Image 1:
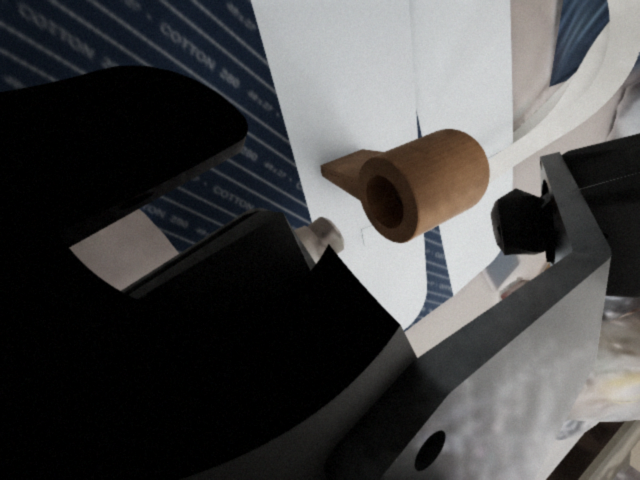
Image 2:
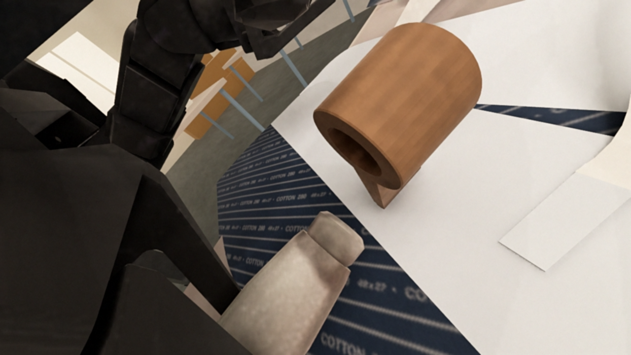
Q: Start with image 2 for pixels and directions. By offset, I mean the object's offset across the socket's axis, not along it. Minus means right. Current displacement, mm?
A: -16.8 mm
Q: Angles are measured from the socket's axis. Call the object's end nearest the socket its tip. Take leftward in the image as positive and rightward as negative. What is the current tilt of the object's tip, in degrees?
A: 4°
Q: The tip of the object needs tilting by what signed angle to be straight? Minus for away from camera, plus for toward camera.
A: +9°
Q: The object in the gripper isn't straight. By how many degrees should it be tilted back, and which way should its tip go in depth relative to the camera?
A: 9°, tip toward the camera
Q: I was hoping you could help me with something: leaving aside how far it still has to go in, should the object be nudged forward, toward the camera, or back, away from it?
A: forward
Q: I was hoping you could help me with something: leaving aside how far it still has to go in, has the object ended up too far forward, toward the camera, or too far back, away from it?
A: back
